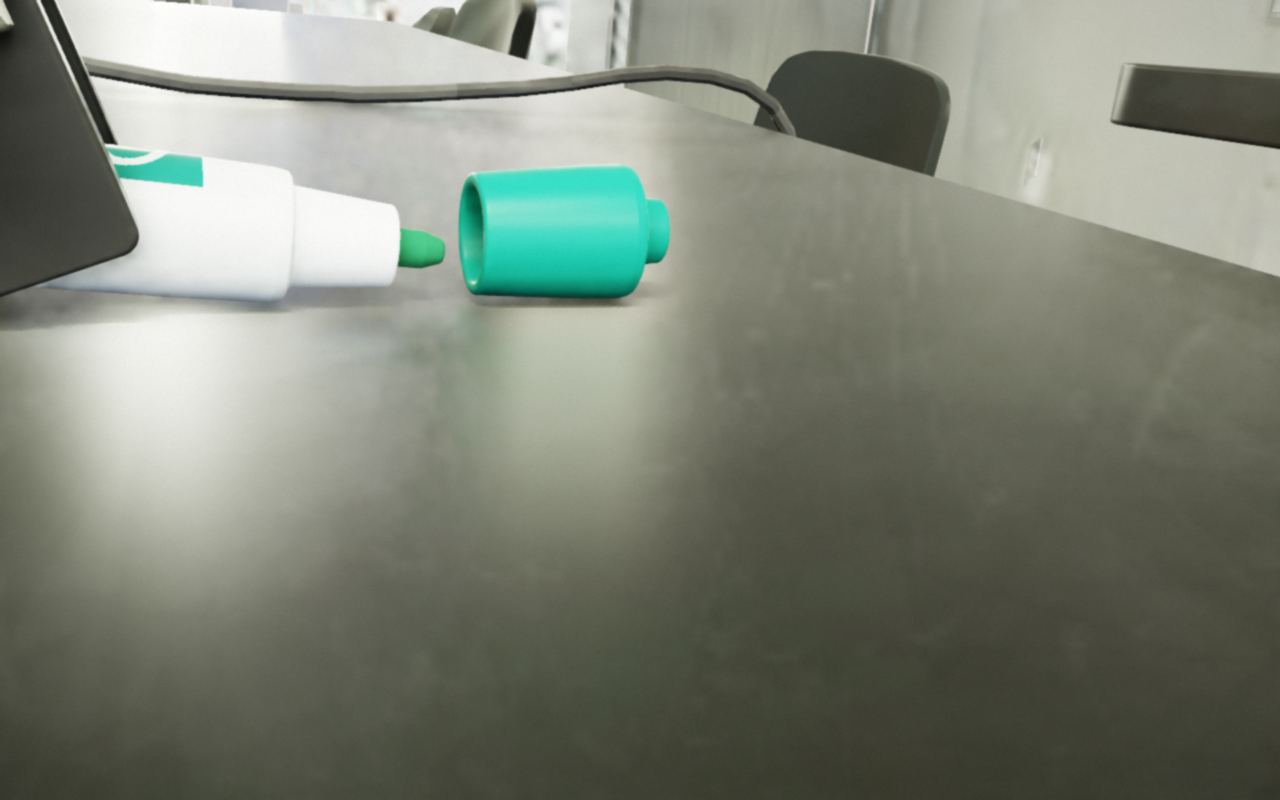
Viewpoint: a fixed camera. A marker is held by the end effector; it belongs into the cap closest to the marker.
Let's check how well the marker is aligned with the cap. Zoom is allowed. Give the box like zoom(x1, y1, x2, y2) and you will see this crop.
zoom(110, 0, 570, 460)
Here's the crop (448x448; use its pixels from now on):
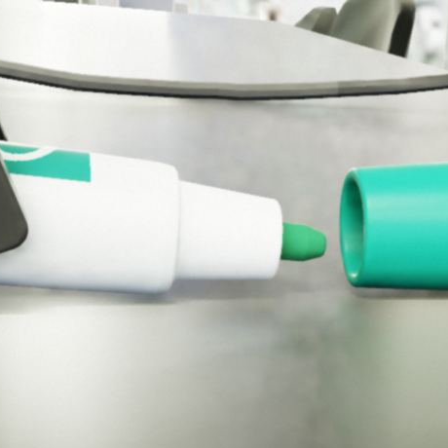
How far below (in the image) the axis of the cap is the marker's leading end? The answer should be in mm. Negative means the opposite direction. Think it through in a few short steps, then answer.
Leading end at (324, 244), cap at (352, 227)
Gap along the axis ≈ 4.1 mm
Pushed straight in, it lands at (352, 245)
Its miss has a component of 17.2 px toward the bottom of the picture
Scale that way ≈ 7.09 px/mm
Offset = 17.2 / 7.09 = 2.4 mm
So: 2.4
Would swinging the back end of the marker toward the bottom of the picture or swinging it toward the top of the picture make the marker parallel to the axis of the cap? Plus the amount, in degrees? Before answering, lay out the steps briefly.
Leading end at (324, 244)
30 mm back along its center line: (97, 223)
If it were straight, that would be at (97, 242)
The difference has a component of 19.6 px toward the top of the picture
At about 7.76 px/mm, that's 19.6 / 7.76 = 2.5 mm
Its back end leans asin(2.5 / 30) = 5° that way, so its leading end points toward the bottom of the picture
So: down, 5°
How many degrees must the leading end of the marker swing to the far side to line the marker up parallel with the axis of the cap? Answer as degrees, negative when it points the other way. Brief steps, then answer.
If it were straight, the marker would be seen about 77° from end-on
It's seen about 76° from end-on
Its back end leans 77 - 76 = 1° to the near side, so its leading end points to the far side
So: -1
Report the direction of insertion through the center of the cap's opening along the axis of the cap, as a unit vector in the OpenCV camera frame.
[0.92, -0.04, 0.38]
